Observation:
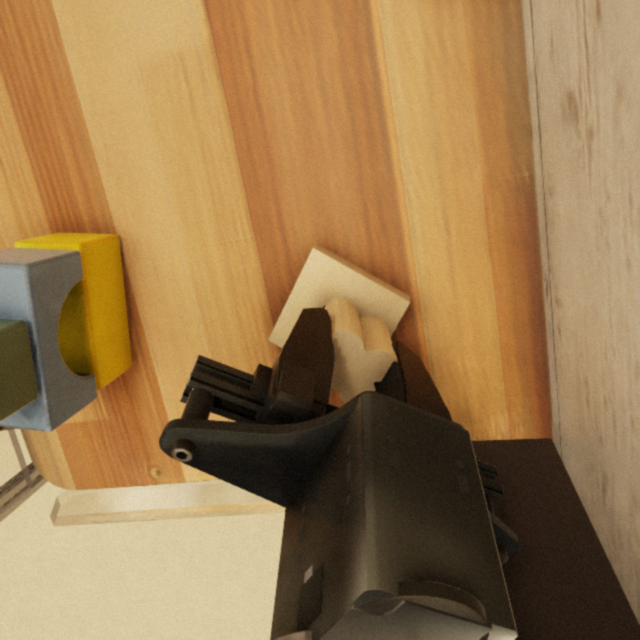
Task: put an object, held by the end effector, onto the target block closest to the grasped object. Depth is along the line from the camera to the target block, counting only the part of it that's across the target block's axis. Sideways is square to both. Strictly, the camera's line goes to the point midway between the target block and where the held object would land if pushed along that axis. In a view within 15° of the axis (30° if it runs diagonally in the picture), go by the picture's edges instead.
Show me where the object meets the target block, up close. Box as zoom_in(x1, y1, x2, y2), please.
zoom_in(210, 160, 510, 460)
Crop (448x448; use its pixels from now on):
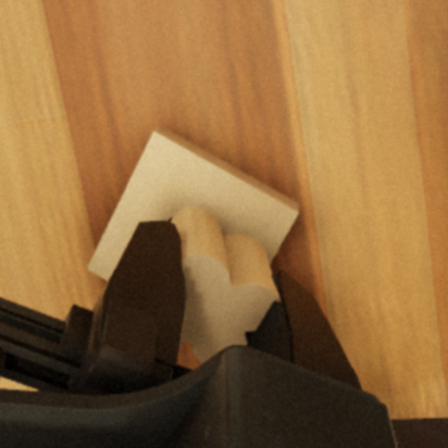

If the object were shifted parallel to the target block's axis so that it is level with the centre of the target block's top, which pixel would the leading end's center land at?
(205, 254)

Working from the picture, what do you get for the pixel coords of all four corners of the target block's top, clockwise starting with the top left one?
(153, 130), (303, 210), (222, 348), (83, 273)

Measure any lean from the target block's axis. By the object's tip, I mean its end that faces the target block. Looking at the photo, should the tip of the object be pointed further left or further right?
It should be pointed further right.

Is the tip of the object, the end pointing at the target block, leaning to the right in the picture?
No

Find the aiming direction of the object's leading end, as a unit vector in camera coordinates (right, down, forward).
[-0.03, -0.44, 0.90]

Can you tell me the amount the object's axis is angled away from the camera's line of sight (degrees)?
28°

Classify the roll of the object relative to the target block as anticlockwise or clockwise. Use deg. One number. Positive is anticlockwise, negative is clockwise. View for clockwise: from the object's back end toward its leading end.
-7

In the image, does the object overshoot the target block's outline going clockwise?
Yes.

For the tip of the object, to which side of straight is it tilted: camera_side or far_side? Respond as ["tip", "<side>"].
["tip", "camera_side"]

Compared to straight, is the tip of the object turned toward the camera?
Yes

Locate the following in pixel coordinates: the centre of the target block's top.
(189, 243)

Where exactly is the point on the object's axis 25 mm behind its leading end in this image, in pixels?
(210, 311)

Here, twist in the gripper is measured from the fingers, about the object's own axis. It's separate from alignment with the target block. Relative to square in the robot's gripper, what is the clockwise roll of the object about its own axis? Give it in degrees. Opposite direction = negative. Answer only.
7

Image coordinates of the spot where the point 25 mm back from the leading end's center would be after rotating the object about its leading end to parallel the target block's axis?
(188, 295)

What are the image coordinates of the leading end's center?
(203, 261)

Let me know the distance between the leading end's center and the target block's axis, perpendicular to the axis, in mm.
5.4 mm
